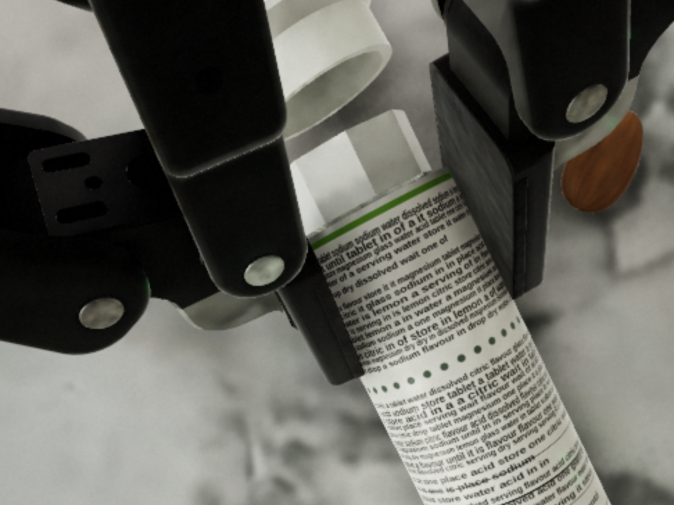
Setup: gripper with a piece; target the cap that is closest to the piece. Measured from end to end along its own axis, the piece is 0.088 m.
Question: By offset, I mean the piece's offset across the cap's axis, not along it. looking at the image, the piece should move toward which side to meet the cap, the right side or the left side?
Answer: the right side

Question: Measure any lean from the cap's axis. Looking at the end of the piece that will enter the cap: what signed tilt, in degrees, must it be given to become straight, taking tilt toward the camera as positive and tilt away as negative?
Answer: -4°

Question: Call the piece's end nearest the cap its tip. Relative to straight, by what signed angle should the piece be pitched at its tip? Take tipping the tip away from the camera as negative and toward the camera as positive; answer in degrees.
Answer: -4°

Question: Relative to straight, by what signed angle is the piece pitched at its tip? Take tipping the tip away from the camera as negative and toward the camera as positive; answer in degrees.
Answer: +4°

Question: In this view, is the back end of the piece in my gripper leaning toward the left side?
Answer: Yes

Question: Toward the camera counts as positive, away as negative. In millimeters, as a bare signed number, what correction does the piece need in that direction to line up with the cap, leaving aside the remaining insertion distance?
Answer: -9

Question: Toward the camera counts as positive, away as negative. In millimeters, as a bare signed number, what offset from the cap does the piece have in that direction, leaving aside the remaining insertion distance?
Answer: 9
